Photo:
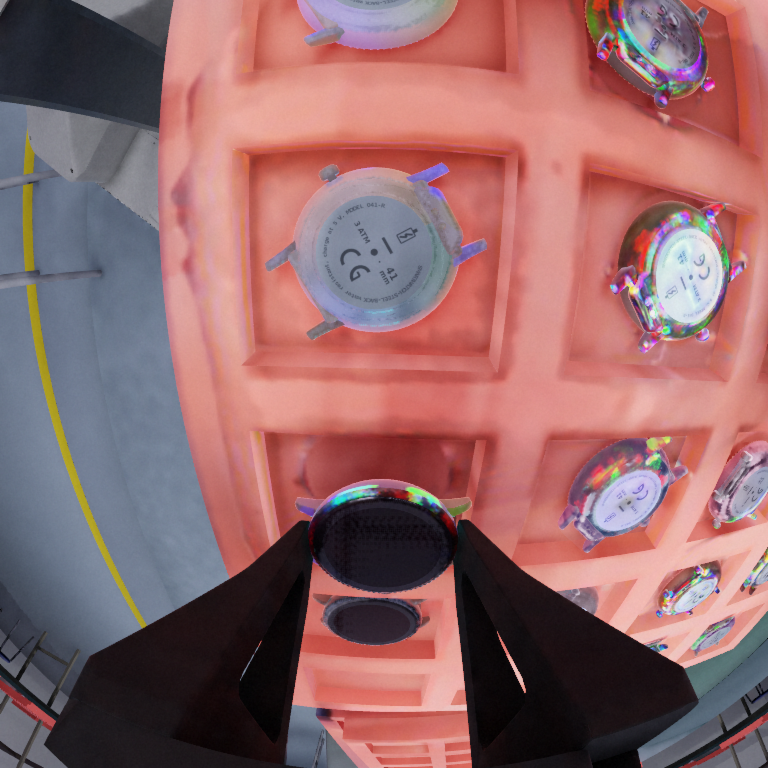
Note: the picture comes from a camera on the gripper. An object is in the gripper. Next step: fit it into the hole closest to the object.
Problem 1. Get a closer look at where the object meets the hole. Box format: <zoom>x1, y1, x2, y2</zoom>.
<zoom>240, 260, 700, 720</zoom>
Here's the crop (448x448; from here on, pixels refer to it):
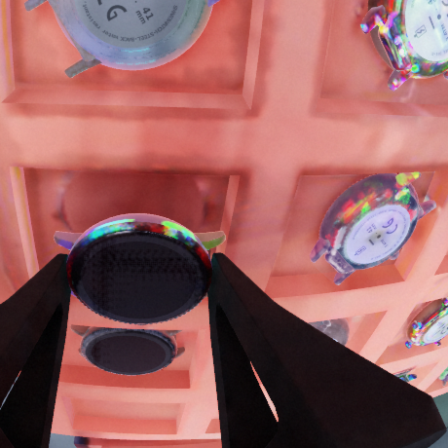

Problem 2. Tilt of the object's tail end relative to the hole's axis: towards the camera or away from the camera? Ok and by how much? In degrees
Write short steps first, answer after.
Leading end at (139,258)
10 mm back along its center line: (138,281)
If it were straight, that would be at (138,282)
The difference has a component of 0.7 px towards the camera
At about 2.28 px/mm, that's 0.7 / 2.28 = 0.3 mm
Its tail end leans asin(0.3 / 10) = 2° that way, so its leading end points away from the camera
So: Towards, 2 deg

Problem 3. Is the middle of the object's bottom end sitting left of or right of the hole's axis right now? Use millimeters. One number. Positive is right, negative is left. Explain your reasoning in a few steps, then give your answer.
Leading end at (139,258), hole at (121,245)
Gap along the axis ≈ 6.1 mm
Pushed straight in, it lands at (140,245)
Its miss has a component of 19.1 px right
Scale that way ≈ 3.11 px/mm
Offset = 19.1 / 3.11 = 6.1 mm
So: 6.1
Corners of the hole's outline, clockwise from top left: (7,164), (240,174), (214,301), (32,291)
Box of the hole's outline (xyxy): [7, 164, 240, 301]
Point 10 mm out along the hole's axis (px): (119,266)
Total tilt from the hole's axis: 2 deg
